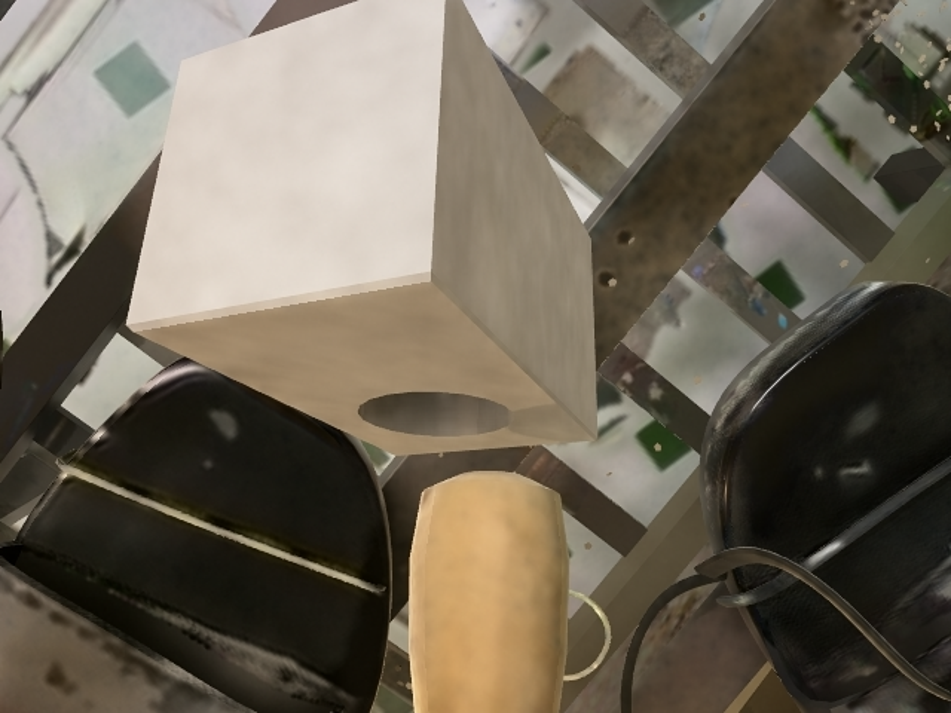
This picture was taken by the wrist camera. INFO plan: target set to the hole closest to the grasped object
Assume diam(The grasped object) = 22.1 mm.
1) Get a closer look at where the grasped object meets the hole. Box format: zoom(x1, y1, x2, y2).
zoom(260, 260, 710, 710)
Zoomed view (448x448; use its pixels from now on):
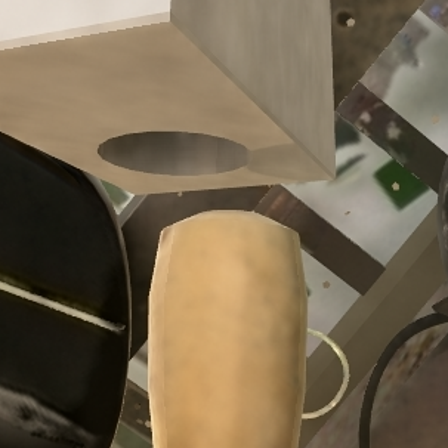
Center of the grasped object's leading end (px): [230, 217]
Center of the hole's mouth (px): [175, 155]
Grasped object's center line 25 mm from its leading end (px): [226, 401]
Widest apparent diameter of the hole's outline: 155 px
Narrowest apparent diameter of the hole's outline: 44 px
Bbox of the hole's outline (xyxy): [97, 131, 252, 175]
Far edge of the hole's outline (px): [177, 175]
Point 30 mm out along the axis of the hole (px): [165, 360]
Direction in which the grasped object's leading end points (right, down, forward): [0.03, -0.93, 0.36]
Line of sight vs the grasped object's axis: 78.1°
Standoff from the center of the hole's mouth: 10.0 mm
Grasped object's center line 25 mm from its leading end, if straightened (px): [227, 401]
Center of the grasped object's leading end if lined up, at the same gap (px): [172, 219]
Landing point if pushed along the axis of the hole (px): [231, 151]
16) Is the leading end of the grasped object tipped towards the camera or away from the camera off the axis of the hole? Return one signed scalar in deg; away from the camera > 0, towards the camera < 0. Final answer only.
0.1
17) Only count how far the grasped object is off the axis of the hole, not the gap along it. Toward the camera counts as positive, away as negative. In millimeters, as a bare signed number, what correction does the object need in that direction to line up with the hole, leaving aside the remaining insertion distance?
-3.0
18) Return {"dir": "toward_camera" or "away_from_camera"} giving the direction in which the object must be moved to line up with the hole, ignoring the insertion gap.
{"dir": "away_from_camera"}
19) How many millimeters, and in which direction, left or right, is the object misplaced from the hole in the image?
8.6 mm, right
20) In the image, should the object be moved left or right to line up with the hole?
Left
